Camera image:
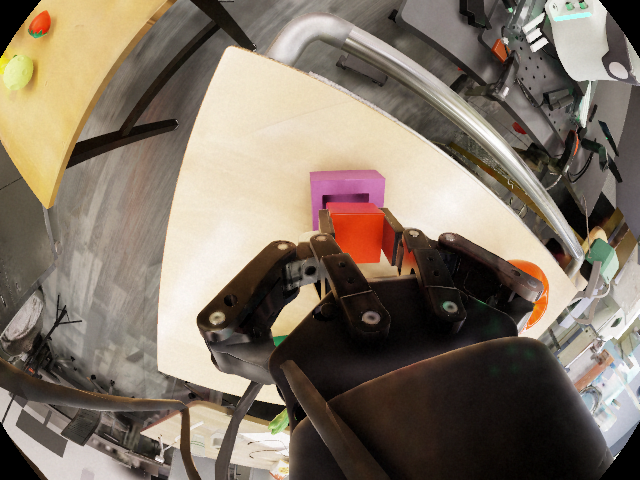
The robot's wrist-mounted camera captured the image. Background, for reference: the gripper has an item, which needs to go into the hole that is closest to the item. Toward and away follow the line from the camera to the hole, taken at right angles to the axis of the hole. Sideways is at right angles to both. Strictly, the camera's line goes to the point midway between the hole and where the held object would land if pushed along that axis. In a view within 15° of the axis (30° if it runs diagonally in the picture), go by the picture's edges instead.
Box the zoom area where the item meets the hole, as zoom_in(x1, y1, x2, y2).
zoom_in(300, 160, 400, 260)
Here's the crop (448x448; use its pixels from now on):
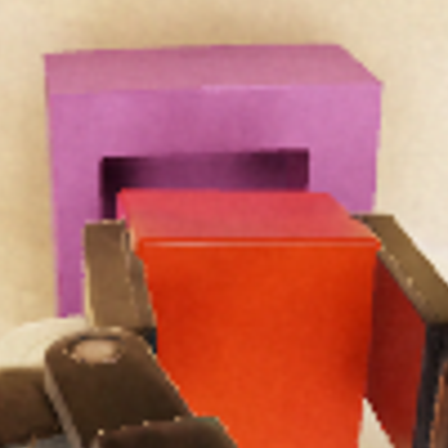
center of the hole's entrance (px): [204, 250]
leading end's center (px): [220, 292]
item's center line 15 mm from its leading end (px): [238, 326]
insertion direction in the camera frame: [-0.08, -0.50, 0.86]
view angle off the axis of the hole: 27°
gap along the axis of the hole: 11 mm
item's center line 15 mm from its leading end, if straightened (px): [239, 339]
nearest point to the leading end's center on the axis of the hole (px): [216, 279]
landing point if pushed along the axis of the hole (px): [208, 262]
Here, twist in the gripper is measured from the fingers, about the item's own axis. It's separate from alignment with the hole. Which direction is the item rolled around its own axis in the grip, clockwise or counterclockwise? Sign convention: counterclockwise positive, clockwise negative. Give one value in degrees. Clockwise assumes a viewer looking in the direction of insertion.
-2
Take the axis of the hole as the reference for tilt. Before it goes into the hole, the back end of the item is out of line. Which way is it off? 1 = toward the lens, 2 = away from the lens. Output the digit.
1
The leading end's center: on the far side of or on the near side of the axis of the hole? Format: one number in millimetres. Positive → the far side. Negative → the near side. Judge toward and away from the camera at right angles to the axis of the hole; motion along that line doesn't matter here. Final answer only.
2
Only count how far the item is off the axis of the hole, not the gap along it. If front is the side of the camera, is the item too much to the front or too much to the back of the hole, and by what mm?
Too much to the back, 2 mm.
